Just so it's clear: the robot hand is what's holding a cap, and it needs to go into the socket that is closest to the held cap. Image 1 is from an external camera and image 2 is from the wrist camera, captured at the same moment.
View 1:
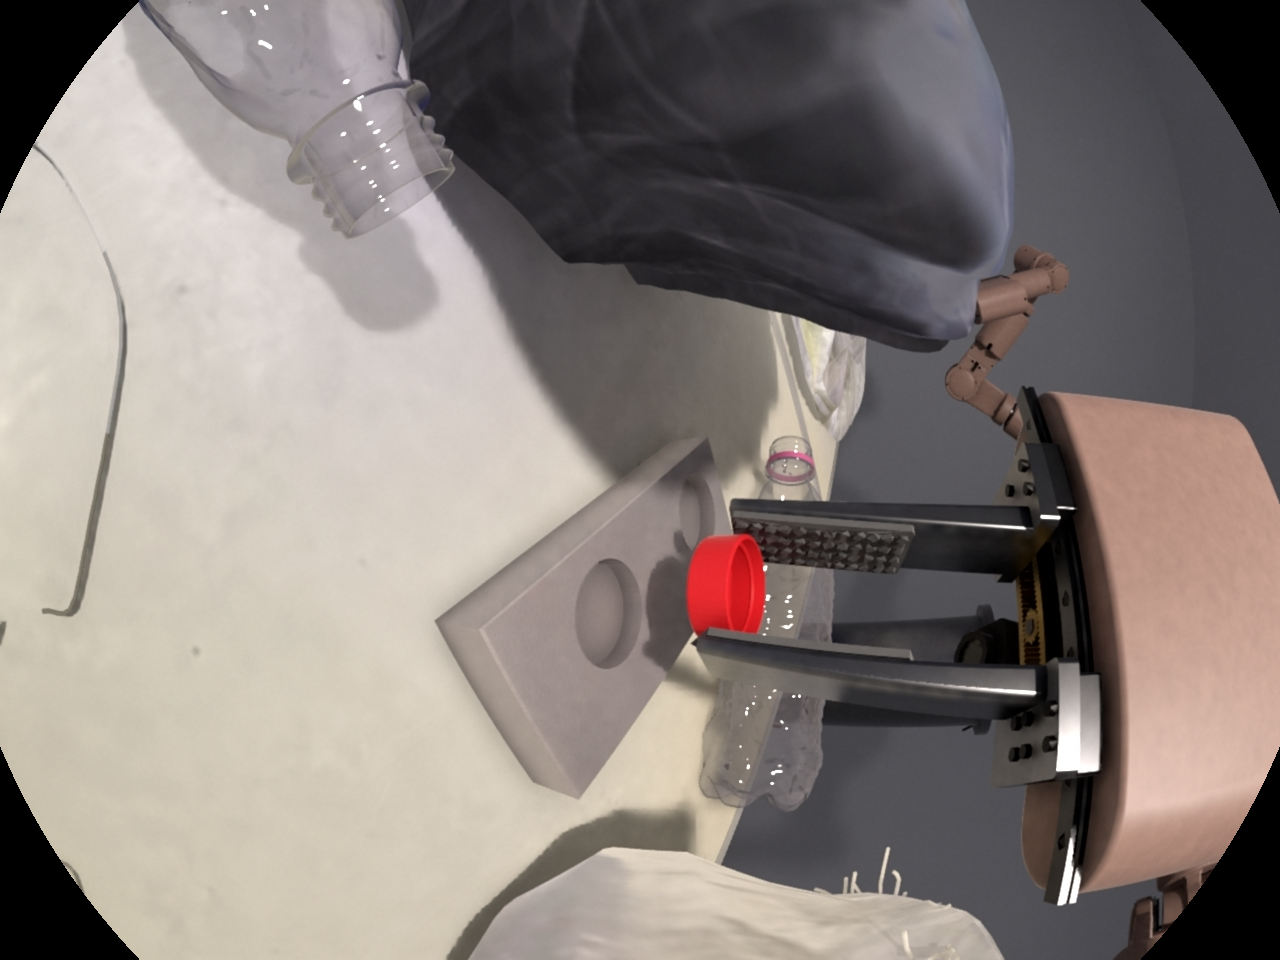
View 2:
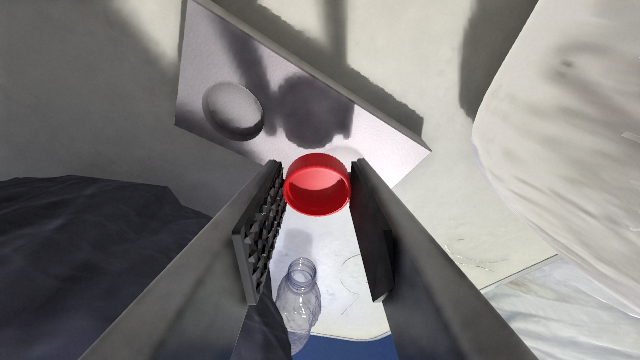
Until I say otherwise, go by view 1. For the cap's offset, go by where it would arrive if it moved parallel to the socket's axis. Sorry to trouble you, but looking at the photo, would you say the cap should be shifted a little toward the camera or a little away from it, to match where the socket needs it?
toward

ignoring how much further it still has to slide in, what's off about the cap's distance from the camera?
it's too far
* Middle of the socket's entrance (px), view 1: (611, 613)
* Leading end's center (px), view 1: (709, 590)
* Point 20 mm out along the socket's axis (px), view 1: (674, 617)
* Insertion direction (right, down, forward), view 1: [-0.84, 0.11, 0.54]
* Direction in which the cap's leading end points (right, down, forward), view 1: [-0.84, 0.09, 0.54]
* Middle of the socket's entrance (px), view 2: (339, 167)
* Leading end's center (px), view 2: (317, 178)
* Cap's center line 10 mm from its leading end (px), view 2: (317, 192)
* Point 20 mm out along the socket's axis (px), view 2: (341, 189)
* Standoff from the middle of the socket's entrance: 23.3 mm
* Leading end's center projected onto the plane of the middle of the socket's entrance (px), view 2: (318, 153)
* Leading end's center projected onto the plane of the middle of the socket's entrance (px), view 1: (639, 589)
